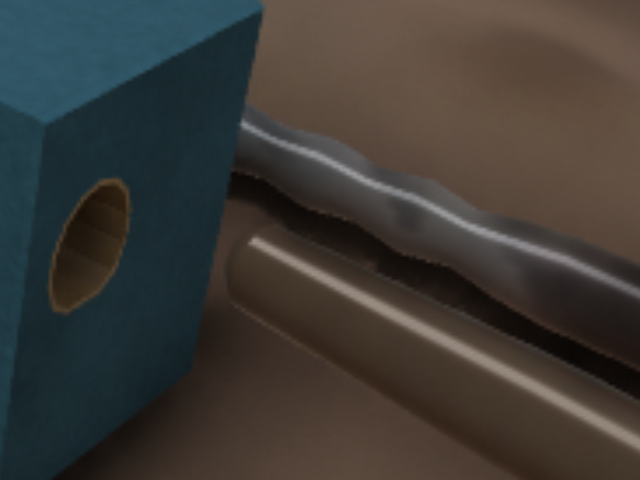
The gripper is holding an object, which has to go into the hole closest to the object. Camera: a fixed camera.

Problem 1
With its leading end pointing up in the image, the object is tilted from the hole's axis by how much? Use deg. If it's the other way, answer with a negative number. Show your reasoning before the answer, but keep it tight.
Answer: Leading end at (234, 254)
20 mm back along its center line: (505, 403)
If it were straight, that would be at (513, 382)
The difference has a component of 22.3 px down in the image
At about 16.54 px/mm, that's 22.3 / 16.54 = 1.3 mm
Its rear end leans asin(1.3 / 20) = 4° that way, so its leading end points up in the image
=> 4

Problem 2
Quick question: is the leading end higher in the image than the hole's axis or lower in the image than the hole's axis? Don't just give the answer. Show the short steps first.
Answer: Leading end at (234, 254), hole at (91, 246)
Gap along the axis ≈ 9.4 mm
Pushed straight in, it lands at (113, 198)
Its miss has a component of 52.4 px up in the image
Scale that way ≈ 15.31 px/mm
Offset = 52.4 / 15.31 = 3.4 mm
=> Higher

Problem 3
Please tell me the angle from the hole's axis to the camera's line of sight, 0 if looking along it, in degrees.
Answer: 65 deg

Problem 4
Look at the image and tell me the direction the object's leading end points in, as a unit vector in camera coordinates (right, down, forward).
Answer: [-0.83, -0.50, 0.26]

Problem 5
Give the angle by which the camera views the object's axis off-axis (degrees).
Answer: 72 deg
